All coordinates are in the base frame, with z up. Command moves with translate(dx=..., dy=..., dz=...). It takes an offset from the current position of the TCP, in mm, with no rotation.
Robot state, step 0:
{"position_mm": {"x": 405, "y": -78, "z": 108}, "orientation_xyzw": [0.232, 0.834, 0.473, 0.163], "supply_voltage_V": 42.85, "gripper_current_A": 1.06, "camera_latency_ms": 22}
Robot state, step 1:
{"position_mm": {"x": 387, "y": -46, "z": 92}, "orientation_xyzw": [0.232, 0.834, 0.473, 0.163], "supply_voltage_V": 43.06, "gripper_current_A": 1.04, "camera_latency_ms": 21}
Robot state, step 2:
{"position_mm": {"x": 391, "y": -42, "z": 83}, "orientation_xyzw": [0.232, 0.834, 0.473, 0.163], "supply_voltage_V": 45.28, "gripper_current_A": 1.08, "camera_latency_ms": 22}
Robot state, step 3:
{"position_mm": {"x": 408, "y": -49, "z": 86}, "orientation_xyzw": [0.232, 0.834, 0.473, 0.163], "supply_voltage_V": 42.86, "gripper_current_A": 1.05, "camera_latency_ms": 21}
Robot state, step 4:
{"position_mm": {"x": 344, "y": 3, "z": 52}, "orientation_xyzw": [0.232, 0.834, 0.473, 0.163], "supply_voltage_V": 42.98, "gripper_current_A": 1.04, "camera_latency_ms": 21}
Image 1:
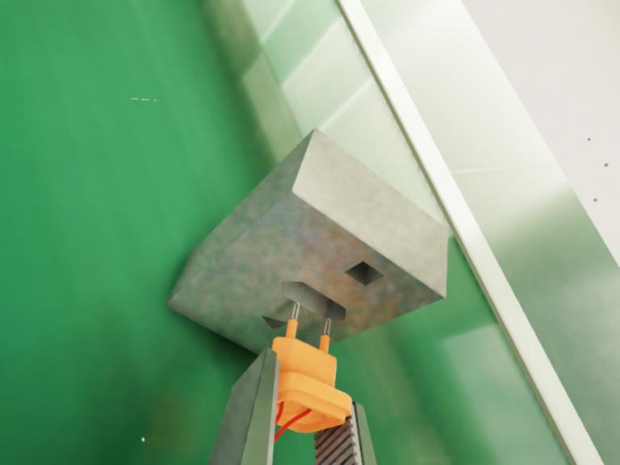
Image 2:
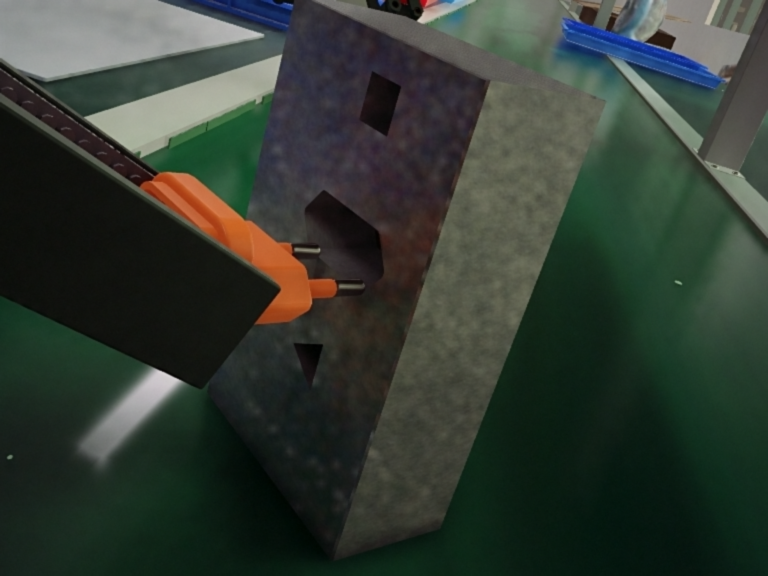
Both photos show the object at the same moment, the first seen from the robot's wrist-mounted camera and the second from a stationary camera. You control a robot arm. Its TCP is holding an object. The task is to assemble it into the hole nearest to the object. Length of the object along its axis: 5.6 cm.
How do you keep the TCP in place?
translate(dx=0, dy=0, dz=0)
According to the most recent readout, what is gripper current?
1.04 A
